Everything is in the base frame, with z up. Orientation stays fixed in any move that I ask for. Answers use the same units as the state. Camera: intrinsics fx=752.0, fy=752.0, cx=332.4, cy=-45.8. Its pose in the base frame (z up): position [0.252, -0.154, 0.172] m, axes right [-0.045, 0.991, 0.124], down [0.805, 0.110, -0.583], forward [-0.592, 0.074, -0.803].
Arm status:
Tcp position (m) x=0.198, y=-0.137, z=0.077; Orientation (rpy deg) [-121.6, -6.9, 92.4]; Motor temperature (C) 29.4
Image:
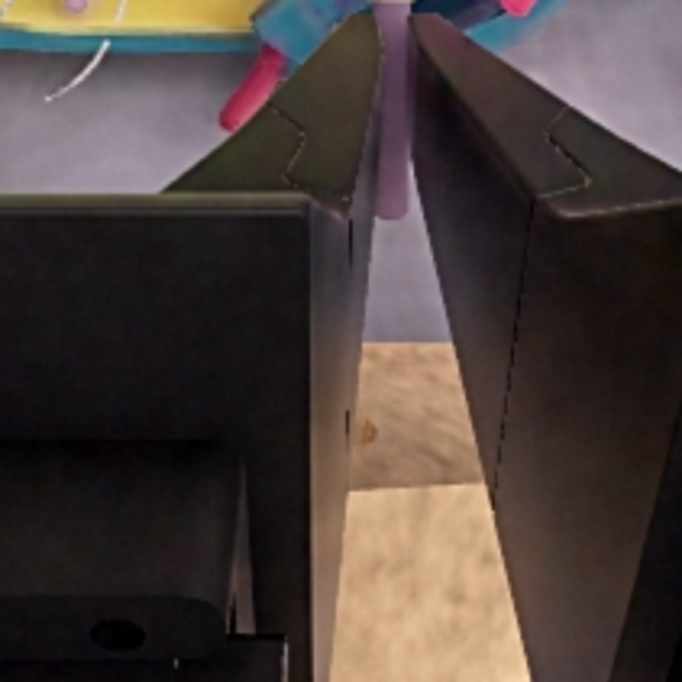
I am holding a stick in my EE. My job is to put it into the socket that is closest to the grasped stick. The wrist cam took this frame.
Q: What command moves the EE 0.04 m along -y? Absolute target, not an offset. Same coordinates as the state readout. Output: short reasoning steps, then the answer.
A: Now at x=0.198, y=-0.137, z=0.077
Move by x=0.000, y=-0.040, z=0.000
x: 0.198 + 0.000 = 0.198
y: -0.137 - 0.040 = -0.177
z: 0.077 + 0.000 = 0.077
So: x=0.198, y=-0.177, z=0.077
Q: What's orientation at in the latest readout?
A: [-121.6, -6.9, 92.4]
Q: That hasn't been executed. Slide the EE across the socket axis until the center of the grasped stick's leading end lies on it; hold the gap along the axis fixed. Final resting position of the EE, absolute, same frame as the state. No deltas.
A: x=0.201, y=-0.138, z=0.082
